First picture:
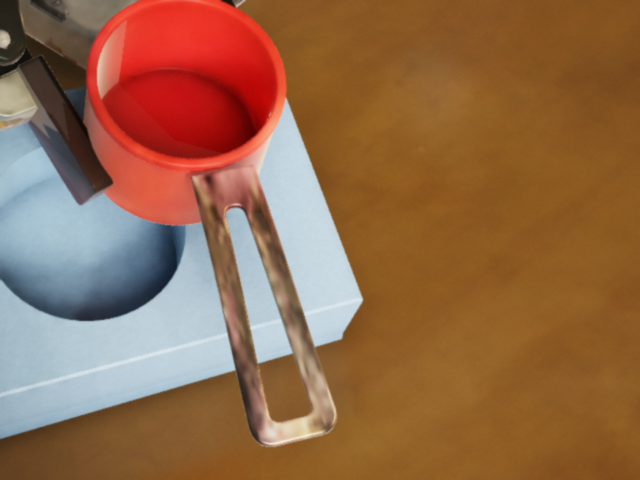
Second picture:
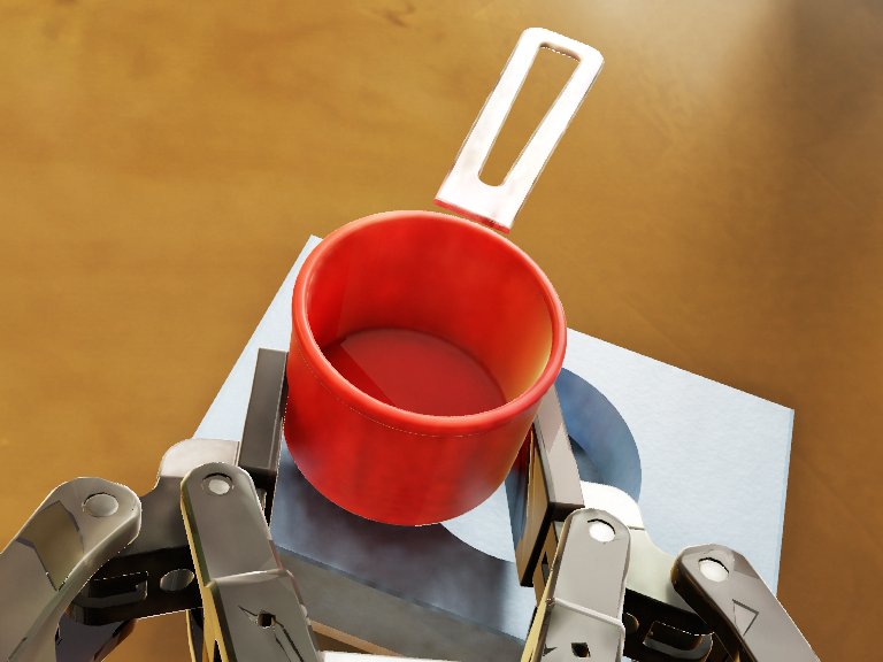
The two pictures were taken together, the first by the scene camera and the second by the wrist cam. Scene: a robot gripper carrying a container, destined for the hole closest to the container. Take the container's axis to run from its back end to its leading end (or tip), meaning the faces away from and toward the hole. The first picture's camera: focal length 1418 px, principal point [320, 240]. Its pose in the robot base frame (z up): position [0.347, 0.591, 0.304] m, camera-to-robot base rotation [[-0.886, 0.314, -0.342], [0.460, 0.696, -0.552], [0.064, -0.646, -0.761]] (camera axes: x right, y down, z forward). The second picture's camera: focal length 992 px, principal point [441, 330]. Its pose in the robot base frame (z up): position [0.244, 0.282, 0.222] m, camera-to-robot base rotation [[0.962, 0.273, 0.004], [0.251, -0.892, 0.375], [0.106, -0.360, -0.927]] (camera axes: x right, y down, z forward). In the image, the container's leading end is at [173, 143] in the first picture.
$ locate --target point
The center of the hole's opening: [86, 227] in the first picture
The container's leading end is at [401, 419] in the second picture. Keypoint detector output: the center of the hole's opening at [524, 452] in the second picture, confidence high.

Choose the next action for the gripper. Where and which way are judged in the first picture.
Shift the container 0.0192 m left and 0.0231 m toward the camera. Then guide it straight in.
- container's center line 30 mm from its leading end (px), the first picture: [185, 89]
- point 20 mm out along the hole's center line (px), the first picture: [90, 195]
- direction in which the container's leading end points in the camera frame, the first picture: [-0.19, 0.40, 0.90]
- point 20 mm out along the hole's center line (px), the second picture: [547, 402]
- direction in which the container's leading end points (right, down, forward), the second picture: [-0.19, 0.61, 0.77]
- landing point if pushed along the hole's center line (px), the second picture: [392, 453]
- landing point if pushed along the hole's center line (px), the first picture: [168, 166]
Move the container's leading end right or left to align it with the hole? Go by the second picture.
right
